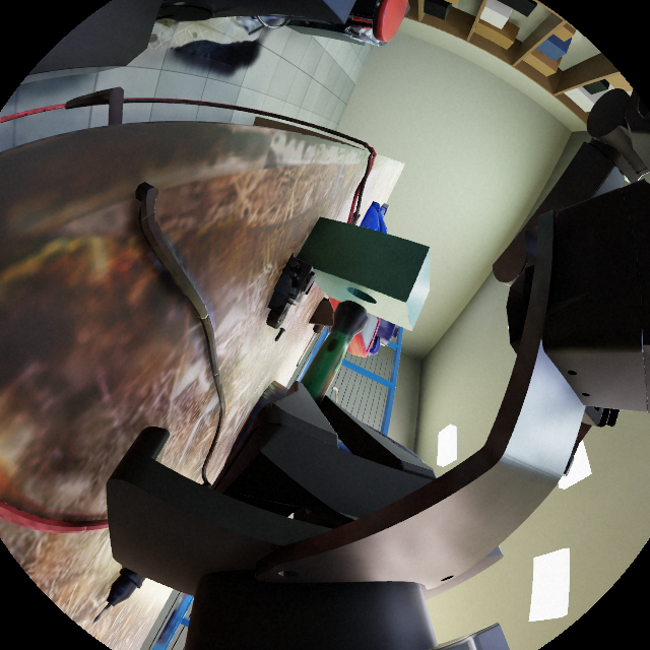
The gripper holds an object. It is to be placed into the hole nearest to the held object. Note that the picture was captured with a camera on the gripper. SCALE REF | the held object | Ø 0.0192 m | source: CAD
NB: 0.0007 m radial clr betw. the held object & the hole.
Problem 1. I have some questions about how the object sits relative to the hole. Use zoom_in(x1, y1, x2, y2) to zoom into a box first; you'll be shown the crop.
zoom_in(260, 210, 470, 420)
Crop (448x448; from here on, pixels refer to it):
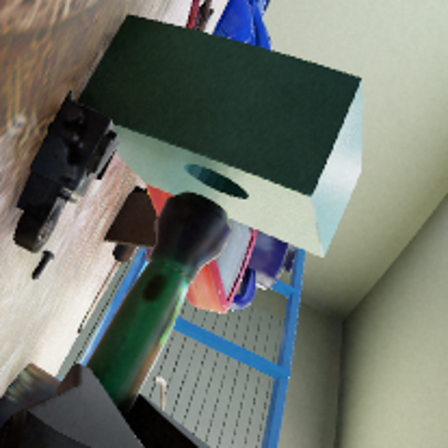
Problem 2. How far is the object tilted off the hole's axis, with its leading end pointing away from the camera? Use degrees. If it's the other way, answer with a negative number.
+6
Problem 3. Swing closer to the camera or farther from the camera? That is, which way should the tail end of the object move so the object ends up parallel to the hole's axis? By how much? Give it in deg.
6° farther
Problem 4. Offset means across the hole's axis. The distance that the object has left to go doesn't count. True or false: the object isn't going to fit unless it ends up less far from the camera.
False
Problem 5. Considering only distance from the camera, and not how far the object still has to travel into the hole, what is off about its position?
It is too close to the camera
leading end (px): [205, 204]
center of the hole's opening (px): [216, 181]
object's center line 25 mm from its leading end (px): [160, 288]
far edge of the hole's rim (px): [212, 188]
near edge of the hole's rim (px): [220, 173]
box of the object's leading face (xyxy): [178, 188, 232, 220]
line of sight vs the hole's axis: 77°
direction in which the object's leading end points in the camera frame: [0.47, -0.87, 0.17]
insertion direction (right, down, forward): [0.45, -0.89, 0.07]
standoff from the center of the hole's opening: 0.0101 m
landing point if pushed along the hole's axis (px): [221, 171]
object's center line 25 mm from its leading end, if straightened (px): [162, 290]
